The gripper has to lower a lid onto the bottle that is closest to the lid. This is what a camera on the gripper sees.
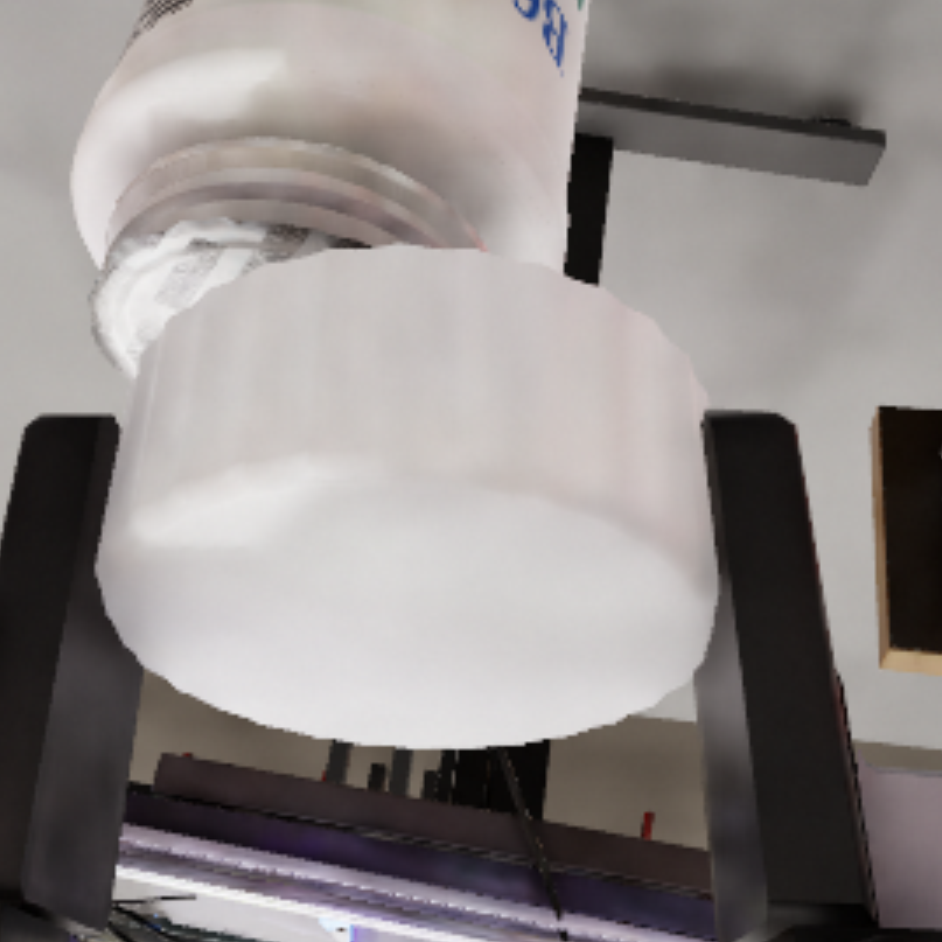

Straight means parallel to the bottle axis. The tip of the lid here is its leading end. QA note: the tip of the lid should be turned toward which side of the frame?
Right
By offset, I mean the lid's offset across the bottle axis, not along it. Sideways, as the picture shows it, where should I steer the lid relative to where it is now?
Further left
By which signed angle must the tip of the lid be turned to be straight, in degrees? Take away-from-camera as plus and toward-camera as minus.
-3°
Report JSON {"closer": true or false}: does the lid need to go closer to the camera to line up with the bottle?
{"closer": false}
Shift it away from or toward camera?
Away
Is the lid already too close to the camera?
Yes
